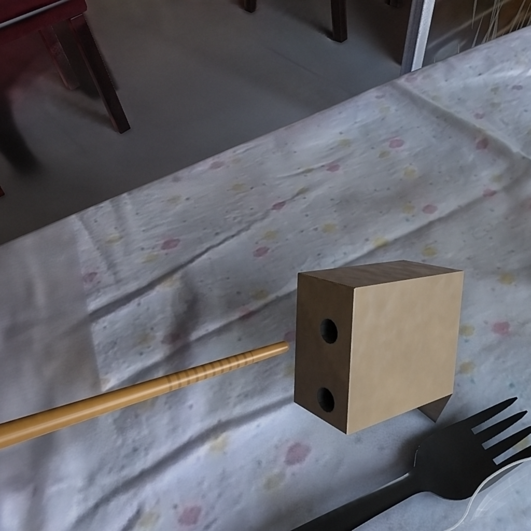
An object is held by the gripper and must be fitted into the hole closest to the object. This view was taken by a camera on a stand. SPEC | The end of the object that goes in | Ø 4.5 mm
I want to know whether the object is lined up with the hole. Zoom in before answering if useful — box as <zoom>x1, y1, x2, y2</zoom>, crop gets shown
<zoom>170, 260, 340, 430</zoom>
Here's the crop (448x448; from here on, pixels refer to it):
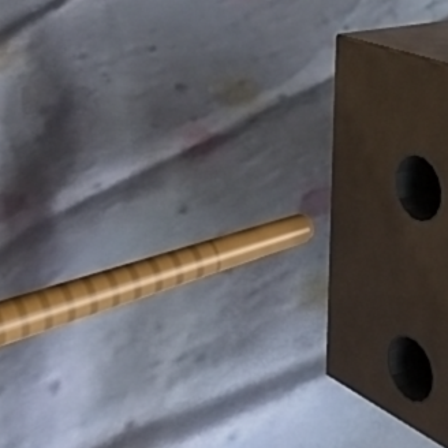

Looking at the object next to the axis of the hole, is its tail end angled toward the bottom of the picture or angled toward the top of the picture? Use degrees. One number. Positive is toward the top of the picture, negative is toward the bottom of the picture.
-4.2

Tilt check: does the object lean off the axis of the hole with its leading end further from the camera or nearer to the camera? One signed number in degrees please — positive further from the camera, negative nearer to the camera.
-6.5

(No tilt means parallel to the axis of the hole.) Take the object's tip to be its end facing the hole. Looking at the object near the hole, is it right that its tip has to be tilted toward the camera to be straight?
No

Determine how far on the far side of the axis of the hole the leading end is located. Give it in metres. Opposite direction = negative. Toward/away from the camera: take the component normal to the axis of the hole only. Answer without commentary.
0.0049

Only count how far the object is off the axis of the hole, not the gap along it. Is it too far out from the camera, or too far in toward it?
Too far out from the camera, 4.9 mm.

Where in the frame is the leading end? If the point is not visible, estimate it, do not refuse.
[310, 224]

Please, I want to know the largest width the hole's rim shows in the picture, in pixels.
67

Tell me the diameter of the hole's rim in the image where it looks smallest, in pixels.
43

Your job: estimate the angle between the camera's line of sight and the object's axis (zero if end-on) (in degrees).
61.0

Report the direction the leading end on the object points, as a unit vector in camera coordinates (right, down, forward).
[0.86, -0.18, 0.48]

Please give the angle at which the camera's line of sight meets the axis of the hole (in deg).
49.3

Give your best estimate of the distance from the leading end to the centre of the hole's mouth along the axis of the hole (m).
0.0143

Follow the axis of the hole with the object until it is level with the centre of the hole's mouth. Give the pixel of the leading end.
[397, 205]

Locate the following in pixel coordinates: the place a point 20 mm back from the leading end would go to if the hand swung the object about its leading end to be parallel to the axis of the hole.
[174, 255]
